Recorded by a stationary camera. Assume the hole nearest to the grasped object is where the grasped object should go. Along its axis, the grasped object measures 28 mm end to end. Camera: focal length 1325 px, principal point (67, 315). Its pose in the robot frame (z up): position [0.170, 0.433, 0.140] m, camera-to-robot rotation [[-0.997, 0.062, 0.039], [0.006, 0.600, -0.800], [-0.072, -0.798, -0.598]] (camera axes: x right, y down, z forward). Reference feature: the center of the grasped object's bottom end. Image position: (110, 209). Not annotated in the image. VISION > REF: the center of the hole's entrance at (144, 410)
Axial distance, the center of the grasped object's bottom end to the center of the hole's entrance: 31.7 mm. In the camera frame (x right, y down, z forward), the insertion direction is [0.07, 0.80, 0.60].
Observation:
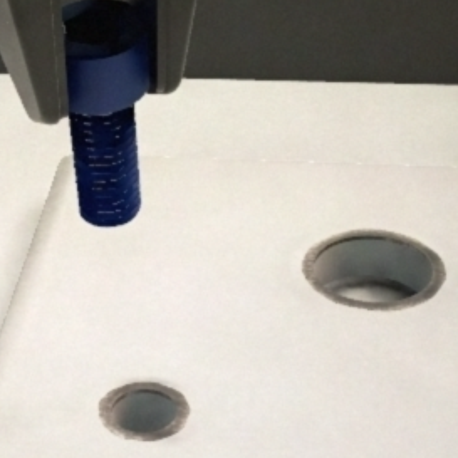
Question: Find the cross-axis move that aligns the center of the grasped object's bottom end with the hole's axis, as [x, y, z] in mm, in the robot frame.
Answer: [-3.0, 3.5, 0.0]
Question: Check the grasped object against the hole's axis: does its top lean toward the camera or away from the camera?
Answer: Toward
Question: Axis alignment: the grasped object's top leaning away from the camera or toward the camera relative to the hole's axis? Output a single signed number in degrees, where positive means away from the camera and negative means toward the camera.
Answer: -9
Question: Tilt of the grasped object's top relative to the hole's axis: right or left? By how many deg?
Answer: 1° left
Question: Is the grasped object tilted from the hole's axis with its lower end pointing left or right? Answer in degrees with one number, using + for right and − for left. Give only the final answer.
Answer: 1
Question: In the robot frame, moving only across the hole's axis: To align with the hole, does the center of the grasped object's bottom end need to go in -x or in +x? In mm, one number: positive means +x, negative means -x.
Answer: -3.0
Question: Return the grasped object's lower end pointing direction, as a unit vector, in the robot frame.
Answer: [-0.02, -0.16, -0.99]
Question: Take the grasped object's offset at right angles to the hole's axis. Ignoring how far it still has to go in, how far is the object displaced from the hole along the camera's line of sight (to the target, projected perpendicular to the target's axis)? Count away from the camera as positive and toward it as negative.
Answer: +3.5 mm
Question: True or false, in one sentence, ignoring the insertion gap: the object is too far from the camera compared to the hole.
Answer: True, it is too far from the camera.
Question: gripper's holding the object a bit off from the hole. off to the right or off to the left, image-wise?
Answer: to the left
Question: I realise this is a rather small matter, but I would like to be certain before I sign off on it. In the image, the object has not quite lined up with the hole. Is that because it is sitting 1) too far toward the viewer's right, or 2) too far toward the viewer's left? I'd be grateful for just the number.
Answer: 2
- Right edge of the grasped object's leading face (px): (141, 206)
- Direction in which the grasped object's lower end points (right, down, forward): [0.09, 0.69, 0.72]
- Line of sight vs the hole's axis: 49°
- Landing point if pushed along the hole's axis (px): (122, 395)
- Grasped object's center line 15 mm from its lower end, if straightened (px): (103, 105)
